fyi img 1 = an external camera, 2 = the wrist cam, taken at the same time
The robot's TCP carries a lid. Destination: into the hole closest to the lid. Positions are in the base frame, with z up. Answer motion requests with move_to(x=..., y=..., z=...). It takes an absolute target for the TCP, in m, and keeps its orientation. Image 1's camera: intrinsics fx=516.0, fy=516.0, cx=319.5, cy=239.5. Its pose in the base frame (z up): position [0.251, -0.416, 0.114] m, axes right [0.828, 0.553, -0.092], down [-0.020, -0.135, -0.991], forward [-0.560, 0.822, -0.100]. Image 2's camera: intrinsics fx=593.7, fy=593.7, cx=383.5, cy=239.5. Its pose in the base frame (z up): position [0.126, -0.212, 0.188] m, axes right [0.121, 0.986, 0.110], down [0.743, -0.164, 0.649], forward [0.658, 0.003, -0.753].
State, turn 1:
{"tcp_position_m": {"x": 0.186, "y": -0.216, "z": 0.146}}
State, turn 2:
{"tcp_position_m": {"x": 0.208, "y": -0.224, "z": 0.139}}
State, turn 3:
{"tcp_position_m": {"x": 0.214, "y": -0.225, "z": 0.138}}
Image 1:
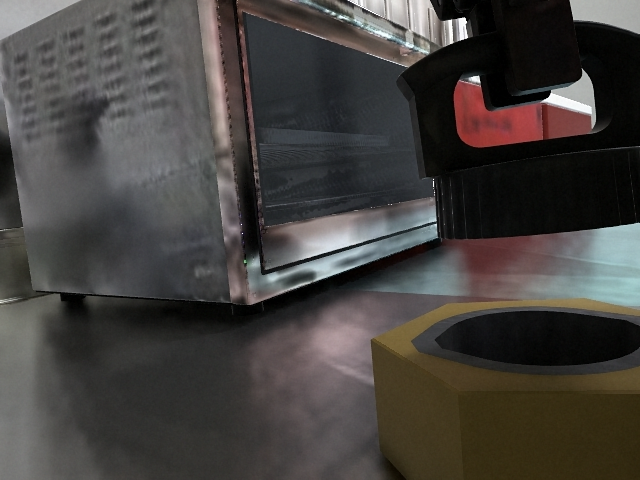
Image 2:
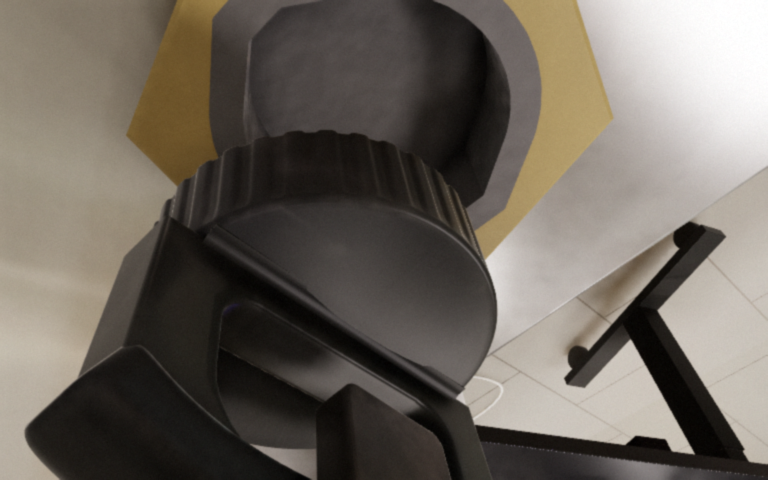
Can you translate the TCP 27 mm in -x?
move_to(x=0.187, y=-0.225, z=0.138)
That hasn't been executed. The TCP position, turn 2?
{"x": 0.208, "y": -0.224, "z": 0.139}
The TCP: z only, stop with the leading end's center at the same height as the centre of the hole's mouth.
move_to(x=0.214, y=-0.225, z=0.094)
